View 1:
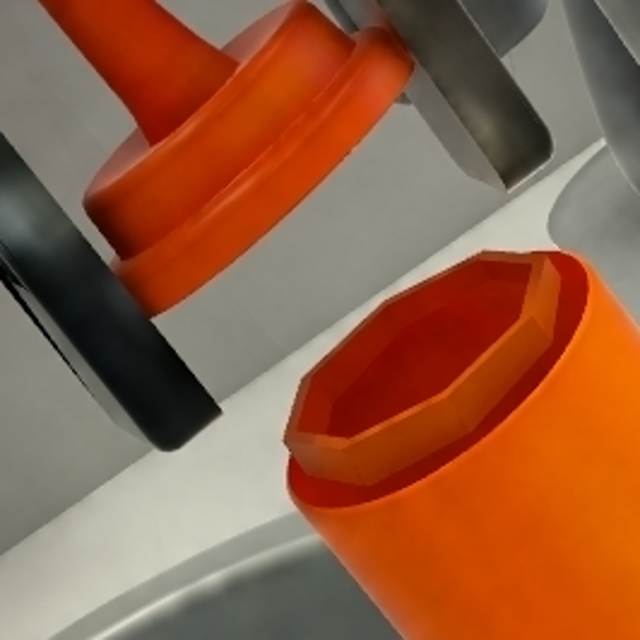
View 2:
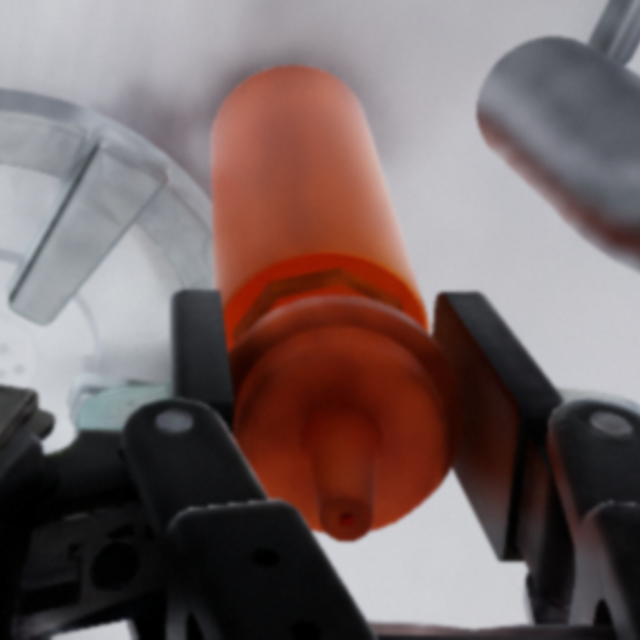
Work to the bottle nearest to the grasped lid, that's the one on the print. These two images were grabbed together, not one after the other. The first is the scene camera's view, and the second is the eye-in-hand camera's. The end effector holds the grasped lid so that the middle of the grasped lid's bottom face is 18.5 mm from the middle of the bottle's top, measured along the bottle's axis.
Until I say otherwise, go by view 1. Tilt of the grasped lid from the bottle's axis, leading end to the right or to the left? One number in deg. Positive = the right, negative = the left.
6

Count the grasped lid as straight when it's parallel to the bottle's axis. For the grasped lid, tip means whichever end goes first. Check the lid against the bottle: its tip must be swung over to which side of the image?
Left

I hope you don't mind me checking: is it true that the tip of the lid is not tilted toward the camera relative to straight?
No

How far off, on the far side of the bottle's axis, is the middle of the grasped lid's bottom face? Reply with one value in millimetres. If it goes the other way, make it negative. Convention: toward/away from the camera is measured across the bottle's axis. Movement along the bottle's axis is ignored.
3.3
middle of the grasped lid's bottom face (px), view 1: (278, 195)
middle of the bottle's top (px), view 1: (412, 348)
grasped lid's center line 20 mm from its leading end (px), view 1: (134, 29)
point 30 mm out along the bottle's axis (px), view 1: (233, 92)
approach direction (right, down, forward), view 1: [0.53, 0.76, 0.38]
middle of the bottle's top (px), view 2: (323, 355)
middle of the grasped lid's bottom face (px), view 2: (334, 407)
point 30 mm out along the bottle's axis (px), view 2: (359, 478)
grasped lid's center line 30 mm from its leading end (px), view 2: (360, 513)
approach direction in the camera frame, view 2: [0.01, -0.43, 0.90]
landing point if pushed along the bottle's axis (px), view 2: (315, 337)
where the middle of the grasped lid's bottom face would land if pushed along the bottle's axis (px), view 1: (387, 351)

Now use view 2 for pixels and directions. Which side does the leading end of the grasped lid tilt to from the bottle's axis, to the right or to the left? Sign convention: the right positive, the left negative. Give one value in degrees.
1
